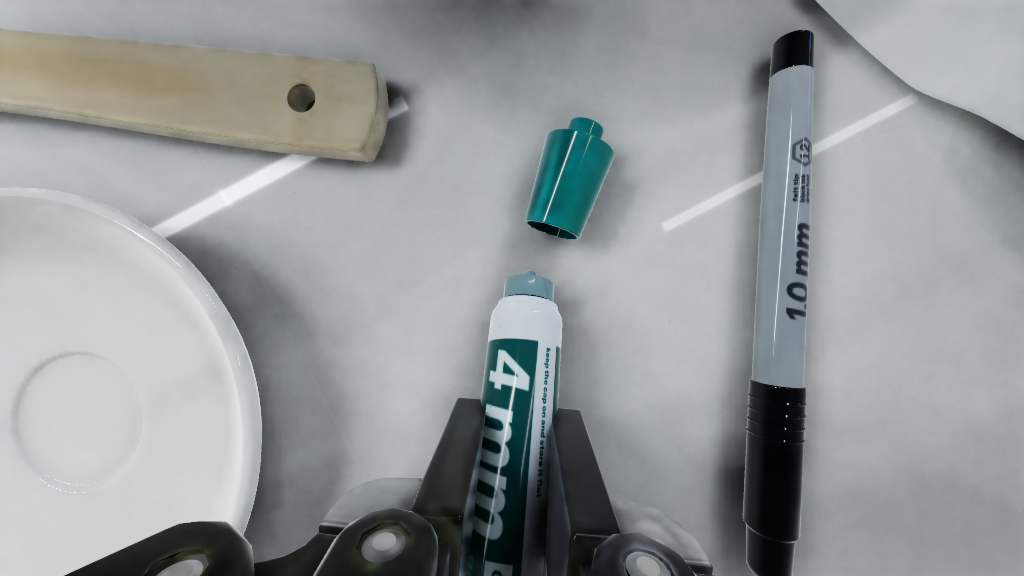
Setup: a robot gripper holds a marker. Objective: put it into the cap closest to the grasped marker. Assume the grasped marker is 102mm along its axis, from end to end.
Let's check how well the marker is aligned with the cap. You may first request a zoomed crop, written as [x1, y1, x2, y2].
[400, 200, 660, 460]
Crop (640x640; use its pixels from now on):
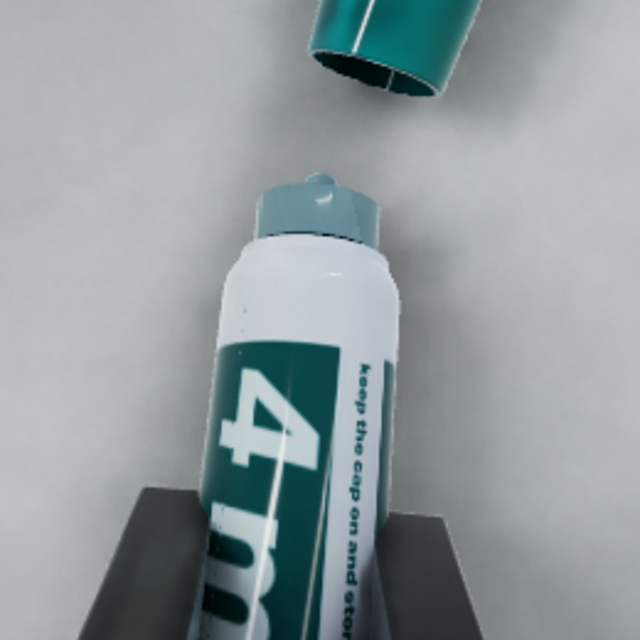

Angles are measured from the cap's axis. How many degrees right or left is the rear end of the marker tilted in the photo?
12.6° right.

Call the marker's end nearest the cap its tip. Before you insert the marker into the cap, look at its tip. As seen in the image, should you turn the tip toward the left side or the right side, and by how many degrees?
The right side, 12.6 degrees

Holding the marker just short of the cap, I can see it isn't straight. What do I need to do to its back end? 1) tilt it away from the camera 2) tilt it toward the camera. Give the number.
1

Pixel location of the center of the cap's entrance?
(373, 75)

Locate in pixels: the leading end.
(321, 173)

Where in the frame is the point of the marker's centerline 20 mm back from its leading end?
(305, 362)

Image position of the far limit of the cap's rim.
(369, 84)

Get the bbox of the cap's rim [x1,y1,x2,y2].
[314, 52, 435, 96]

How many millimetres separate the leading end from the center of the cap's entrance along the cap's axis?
11.4 mm

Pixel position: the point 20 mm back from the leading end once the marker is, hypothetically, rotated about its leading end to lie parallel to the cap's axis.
(260, 355)

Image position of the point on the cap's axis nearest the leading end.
(338, 179)
